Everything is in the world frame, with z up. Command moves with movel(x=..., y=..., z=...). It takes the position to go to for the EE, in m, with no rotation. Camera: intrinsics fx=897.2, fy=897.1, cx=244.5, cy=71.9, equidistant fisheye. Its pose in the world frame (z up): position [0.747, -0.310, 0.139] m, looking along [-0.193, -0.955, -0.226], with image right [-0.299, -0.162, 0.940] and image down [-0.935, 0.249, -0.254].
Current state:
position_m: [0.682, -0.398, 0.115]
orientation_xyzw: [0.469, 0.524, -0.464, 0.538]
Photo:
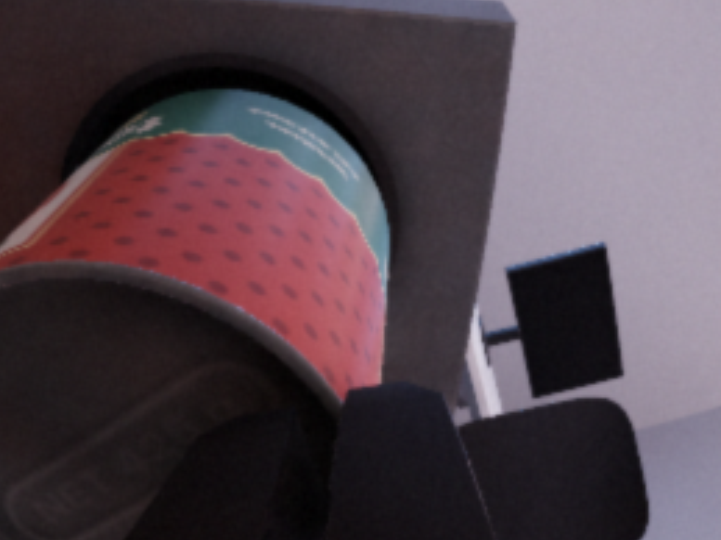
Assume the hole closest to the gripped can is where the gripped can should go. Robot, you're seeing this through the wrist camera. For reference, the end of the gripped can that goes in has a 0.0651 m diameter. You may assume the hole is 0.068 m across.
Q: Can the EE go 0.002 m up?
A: movel(x=0.682, y=-0.398, z=0.117)

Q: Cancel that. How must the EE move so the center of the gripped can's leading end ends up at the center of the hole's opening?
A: movel(x=0.684, y=-0.403, z=0.113)
